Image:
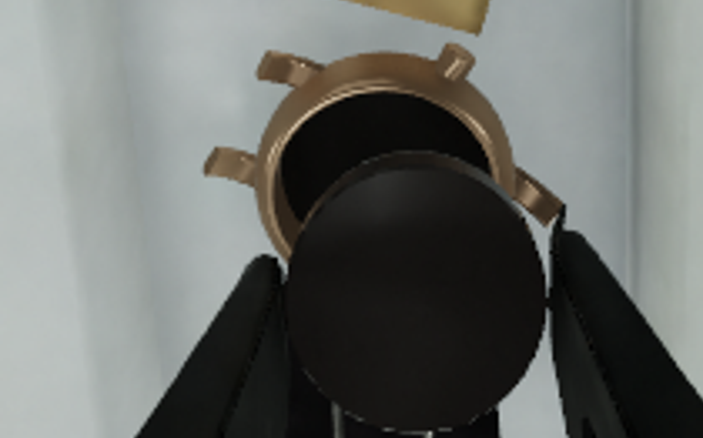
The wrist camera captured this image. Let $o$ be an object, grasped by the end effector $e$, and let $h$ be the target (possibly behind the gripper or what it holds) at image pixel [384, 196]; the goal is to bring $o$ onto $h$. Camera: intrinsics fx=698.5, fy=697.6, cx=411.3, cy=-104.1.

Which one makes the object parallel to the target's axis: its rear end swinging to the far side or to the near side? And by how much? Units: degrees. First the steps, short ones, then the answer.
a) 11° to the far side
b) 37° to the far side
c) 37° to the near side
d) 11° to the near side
Leading end at (415, 272)
10 mm back along its center line: (415, 312)
If it were straight, that would be at (416, 327)
The difference has a component of 13.9 px to the near side
At about 7.14 px/mm, that's 13.9 / 7.14 = 1.9 mm
Its rear end leans asin(1.9 / 10) = 11° that way, so its leading end points to the far side
So: a

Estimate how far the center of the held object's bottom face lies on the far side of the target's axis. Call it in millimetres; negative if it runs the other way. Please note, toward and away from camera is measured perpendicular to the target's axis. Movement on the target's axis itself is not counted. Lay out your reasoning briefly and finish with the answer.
Leading end at (415, 272), target at (384, 196)
Gap along the axis ≈ 11.4 mm
Pushed straight on, it lands at (415, 222)
Its miss has a component of 25.8 px to the far side
Scale that way ≈ 5.92 px/mm
Offset = 25.8 / 5.92 = 4.4 mm
So: 4.4

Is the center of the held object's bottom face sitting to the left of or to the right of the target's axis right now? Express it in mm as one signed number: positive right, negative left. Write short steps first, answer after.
Leading end at (415, 272), target at (384, 196)
Gap along the axis ≈ 11.4 mm
Pushed straight on, it lands at (415, 222)
Its miss has a component of 31.4 px right
Scale that way ≈ 6.45 px/mm
Offset = 31.4 / 6.45 = 4.9 mm
So: 4.9

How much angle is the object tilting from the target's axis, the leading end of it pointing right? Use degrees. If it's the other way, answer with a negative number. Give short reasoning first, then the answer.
Leading end at (415, 272)
10 mm back along its center line: (415, 312)
If it were straight, that would be at (416, 327)
The difference has a component of 1.1 px left
At about 7.98 px/mm, that's 1.1 / 7.98 = 0.1 mm
Its rear end leans asin(0.1 / 10) = 1° that way, so its leading end points right
So: 1
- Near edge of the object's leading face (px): (418, 150)
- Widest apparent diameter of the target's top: 253 px
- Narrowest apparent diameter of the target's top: 232 px
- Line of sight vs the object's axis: 26°
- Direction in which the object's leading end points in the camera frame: [0.01, 0.04, 1.00]
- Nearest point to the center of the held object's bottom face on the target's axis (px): (381, 243)
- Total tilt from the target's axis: 11°
